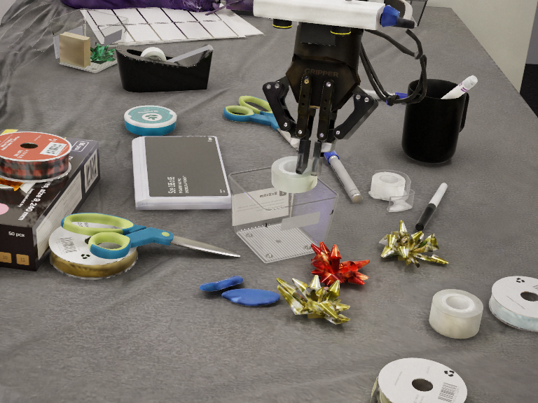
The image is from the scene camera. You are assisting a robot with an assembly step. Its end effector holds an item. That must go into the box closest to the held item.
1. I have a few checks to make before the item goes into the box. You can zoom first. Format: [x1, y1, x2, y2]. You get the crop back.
[170, 70, 380, 280]
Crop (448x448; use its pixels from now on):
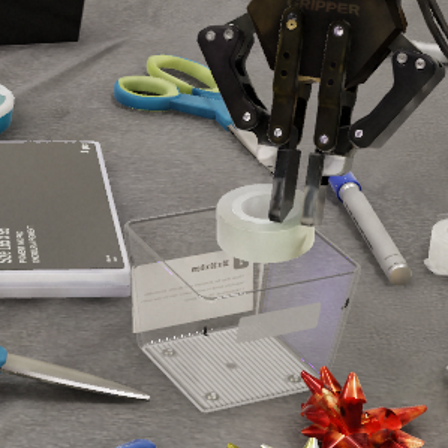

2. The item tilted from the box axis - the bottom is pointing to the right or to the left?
right

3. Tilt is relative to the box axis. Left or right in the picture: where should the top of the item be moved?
Right

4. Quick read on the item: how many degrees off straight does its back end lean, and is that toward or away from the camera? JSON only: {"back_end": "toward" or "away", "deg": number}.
{"back_end": "toward", "deg": 4}

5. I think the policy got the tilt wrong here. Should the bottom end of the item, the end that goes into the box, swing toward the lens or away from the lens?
toward

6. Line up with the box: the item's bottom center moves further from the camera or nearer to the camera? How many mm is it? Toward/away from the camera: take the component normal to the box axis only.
further, 2.7 mm
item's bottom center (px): (265, 238)
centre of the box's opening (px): (241, 245)
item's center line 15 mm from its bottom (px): (265, 214)
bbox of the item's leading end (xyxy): [216, 214, 314, 263]
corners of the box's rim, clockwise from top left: (123, 222), (274, 197), (362, 269), (204, 299)
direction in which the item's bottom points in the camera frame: [0.01, 0.85, 0.52]
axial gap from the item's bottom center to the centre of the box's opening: 6.8 mm
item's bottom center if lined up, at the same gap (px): (242, 234)
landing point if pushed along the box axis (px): (264, 249)
